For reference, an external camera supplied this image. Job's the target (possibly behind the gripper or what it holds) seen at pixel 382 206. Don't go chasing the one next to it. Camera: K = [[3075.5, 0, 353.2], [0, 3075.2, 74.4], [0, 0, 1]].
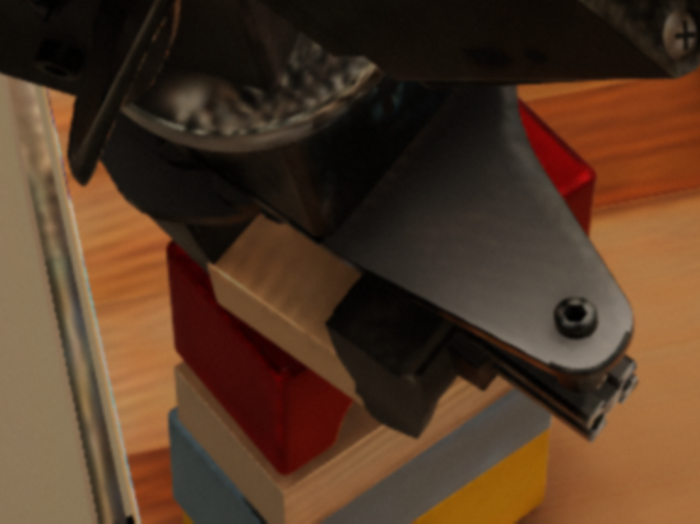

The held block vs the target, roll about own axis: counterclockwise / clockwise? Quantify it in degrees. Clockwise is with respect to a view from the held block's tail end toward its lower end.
Counterclockwise, 14°
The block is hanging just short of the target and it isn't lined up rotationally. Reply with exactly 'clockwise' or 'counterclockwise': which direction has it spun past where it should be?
counterclockwise
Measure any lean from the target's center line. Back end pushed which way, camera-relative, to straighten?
Away from the camera.
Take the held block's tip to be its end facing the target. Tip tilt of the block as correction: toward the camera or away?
As correction, the tip should be tilted 11° toward the camera.
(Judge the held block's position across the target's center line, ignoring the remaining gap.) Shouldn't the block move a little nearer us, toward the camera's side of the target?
No
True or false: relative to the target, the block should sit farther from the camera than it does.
True
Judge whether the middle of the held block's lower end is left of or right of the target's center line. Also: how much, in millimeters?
Left, 3.9 mm
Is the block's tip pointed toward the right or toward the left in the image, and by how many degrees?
Toward the right, 3°
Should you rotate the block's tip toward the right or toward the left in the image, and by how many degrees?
Toward the left, 3°
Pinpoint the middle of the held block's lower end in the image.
(355, 279)
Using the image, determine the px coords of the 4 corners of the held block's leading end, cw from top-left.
(341, 150), (498, 256), (370, 414), (213, 302)
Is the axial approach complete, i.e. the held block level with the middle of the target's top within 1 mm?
No
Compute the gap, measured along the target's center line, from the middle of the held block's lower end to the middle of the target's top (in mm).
7.5 mm
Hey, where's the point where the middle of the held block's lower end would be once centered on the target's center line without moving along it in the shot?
(383, 177)
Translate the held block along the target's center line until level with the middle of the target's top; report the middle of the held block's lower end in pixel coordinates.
(355, 307)
